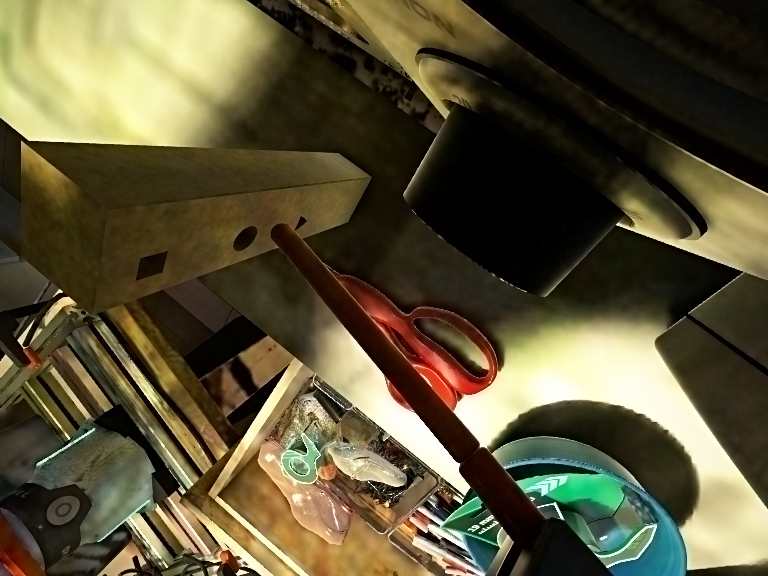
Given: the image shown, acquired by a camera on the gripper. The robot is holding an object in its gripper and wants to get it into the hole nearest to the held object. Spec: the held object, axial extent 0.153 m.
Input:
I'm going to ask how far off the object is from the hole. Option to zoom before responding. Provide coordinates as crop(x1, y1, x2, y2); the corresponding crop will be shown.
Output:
crop(200, 140, 360, 300)
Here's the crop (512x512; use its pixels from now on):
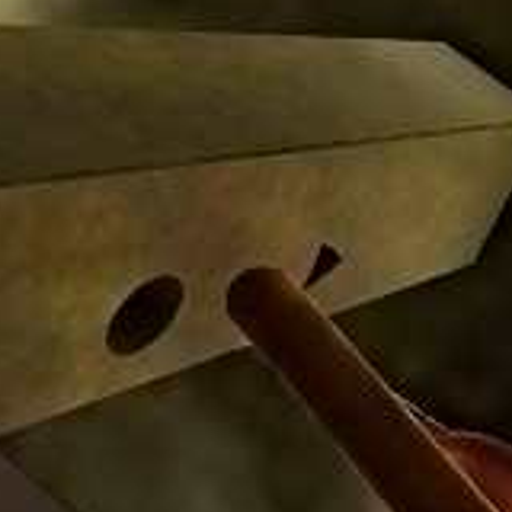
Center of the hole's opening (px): (145, 316)
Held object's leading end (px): (252, 288)
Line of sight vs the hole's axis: 63 degrees
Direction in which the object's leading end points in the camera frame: [-0.63, -0.69, 0.36]
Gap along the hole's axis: 8 mm
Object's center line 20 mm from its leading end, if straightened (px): (380, 385)
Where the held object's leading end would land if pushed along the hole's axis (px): (200, 249)
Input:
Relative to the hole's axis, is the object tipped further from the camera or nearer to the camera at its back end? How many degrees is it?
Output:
Nearer, 15 degrees
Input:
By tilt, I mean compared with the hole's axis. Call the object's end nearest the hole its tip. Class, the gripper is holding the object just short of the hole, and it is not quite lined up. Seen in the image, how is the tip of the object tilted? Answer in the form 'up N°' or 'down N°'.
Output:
up 11°
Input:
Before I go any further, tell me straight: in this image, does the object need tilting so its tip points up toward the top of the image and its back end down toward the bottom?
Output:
No
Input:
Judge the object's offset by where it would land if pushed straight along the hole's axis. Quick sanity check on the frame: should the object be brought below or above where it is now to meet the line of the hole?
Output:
Below
